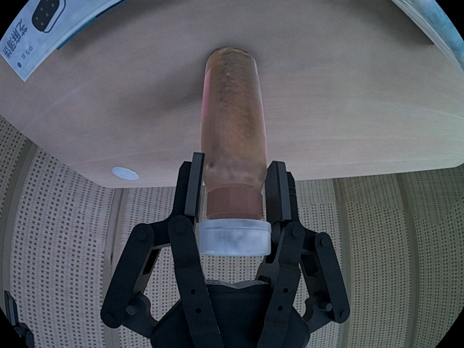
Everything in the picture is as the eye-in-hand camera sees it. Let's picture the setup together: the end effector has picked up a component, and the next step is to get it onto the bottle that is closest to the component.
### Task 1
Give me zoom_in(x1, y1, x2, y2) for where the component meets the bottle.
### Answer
zoom_in(180, 180, 290, 290)
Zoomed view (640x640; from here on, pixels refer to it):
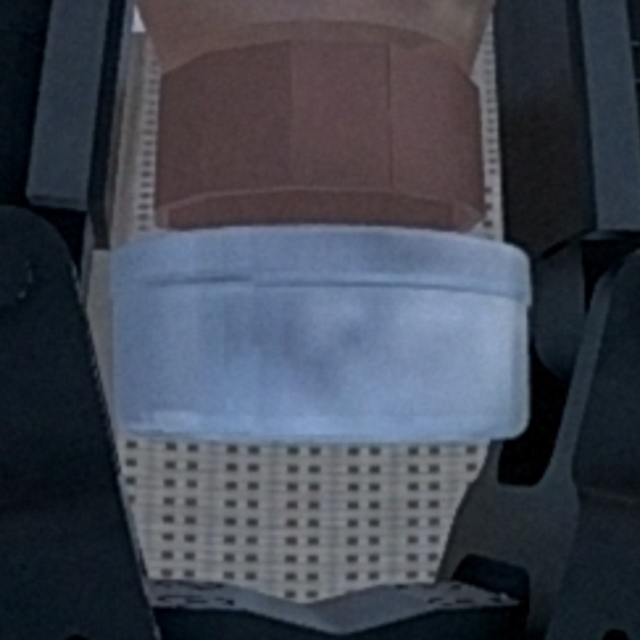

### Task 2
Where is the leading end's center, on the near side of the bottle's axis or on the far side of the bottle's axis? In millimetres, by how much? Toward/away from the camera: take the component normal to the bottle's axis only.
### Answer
Near side, 5.7 mm

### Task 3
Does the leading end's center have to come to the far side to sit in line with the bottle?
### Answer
Yes

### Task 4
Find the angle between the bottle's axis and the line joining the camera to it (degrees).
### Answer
79°

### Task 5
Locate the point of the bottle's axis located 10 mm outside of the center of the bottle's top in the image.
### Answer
(316, 320)

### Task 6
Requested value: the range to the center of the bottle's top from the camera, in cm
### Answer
11.3 cm

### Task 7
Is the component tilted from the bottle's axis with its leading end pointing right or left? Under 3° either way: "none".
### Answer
none

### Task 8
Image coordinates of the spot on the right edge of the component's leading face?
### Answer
(525, 263)

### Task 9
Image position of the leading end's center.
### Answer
(319, 265)

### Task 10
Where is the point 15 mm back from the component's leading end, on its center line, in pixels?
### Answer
(318, 417)

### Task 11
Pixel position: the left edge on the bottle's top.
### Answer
(150, 221)

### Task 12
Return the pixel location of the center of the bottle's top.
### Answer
(317, 225)

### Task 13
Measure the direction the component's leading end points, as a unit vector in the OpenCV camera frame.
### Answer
[0.01, -0.90, 0.43]

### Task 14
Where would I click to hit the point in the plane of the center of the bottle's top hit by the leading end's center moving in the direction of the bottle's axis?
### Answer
(320, 214)

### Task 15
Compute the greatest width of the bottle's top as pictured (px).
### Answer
333 px

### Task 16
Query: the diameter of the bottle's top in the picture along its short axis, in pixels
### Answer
66 px

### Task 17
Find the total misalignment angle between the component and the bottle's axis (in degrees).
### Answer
0°
